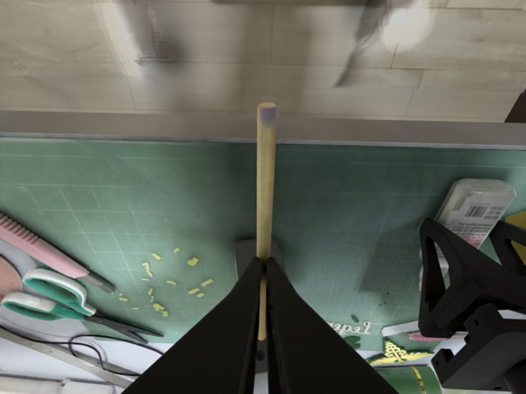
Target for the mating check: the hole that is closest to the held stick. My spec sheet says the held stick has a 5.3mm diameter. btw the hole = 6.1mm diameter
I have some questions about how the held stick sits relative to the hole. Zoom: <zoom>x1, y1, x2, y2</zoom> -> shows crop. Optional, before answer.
<zoom>200, 294, 300, 394</zoom>
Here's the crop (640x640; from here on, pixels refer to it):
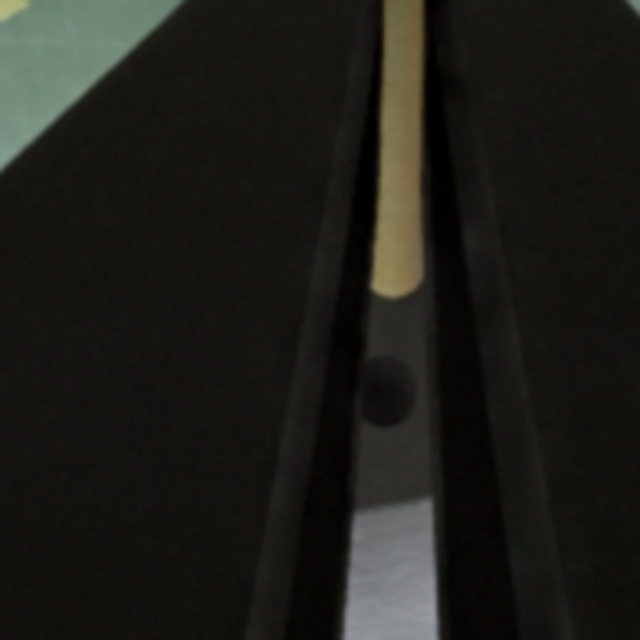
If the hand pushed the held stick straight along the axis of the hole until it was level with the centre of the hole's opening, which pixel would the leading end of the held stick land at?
(391, 369)
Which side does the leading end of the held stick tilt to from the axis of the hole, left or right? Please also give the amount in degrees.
0 degrees
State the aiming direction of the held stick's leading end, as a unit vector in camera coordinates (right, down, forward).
[-0.02, 0.79, 0.61]
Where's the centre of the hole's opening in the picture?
(384, 391)
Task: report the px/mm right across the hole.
10.9
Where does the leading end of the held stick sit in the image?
(392, 267)
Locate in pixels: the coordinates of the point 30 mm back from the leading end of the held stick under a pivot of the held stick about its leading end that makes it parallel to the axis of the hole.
(396, 77)
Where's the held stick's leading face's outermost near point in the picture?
(392, 300)
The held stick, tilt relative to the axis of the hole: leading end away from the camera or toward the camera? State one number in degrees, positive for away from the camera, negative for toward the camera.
0
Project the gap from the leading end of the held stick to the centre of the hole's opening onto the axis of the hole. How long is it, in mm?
19.7 mm
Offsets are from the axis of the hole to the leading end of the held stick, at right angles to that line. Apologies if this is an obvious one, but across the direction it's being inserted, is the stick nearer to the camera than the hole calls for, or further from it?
further
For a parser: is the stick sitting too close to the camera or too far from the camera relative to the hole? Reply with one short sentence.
It is too far from the camera.
